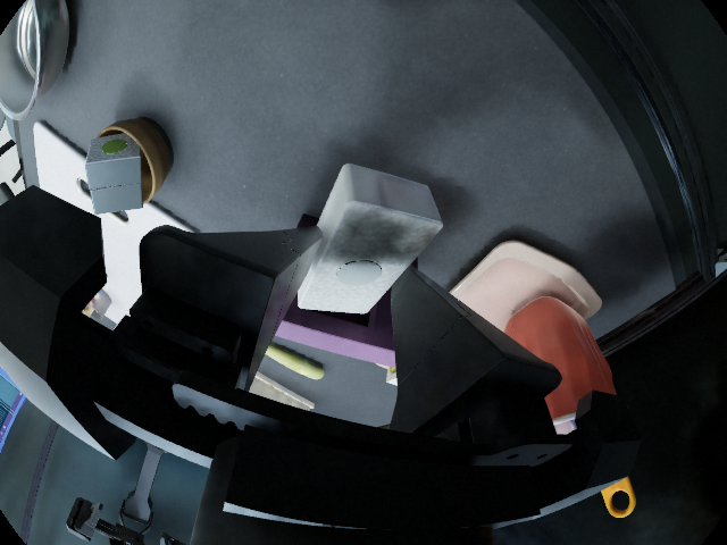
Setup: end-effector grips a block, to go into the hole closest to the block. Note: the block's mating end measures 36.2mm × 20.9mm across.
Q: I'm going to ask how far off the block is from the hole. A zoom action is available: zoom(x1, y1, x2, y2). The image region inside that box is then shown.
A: zoom(190, 130, 470, 410)
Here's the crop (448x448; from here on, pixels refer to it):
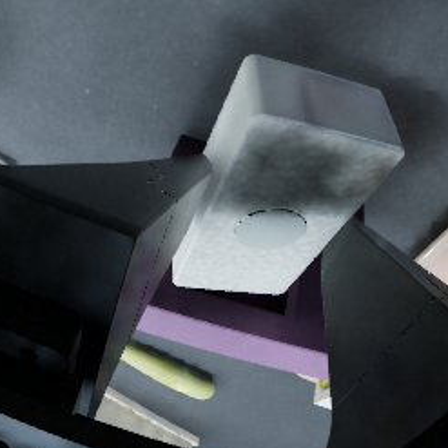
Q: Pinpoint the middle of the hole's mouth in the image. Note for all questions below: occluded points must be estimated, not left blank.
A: (241, 271)
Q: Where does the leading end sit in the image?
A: (226, 262)
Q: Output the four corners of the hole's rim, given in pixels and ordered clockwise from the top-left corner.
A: (194, 227), (301, 259), (294, 318), (175, 284)
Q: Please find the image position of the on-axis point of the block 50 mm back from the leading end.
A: (290, 160)
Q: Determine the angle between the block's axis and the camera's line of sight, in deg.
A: 35°
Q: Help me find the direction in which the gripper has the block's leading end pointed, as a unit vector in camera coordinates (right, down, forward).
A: [-0.39, 0.55, 0.74]
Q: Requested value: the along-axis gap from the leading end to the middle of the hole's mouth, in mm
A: 12.1 mm
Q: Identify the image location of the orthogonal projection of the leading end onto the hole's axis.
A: (250, 250)
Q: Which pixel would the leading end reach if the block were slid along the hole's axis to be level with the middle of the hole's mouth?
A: (219, 283)
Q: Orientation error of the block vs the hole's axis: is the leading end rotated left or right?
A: Left
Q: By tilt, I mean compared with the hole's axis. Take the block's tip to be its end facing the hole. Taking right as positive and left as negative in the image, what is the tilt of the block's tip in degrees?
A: -7°
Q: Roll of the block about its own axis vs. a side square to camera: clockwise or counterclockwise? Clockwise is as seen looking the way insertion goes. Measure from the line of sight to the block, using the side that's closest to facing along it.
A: Counterclockwise
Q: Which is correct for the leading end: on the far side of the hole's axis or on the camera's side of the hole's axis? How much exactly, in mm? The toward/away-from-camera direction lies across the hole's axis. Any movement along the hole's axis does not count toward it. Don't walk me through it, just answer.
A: Camera's side, 8.3 mm
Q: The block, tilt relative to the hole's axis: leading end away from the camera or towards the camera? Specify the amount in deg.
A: Away, 4°
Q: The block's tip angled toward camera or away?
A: away
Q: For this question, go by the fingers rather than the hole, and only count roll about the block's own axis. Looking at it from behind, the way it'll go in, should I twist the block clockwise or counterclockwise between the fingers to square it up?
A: clockwise
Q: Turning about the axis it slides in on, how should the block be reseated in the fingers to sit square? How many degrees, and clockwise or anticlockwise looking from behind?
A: 17 degrees clockwise
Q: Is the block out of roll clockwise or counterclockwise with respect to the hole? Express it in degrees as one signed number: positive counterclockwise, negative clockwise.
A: +17
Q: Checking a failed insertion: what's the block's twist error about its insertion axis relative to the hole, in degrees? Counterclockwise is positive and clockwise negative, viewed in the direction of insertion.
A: 17°
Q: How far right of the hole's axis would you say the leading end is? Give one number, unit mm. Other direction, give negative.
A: -5.8
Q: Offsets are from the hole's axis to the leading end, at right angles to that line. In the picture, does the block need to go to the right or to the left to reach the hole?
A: It needs to go to the right.
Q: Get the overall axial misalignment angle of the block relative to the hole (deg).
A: 8°
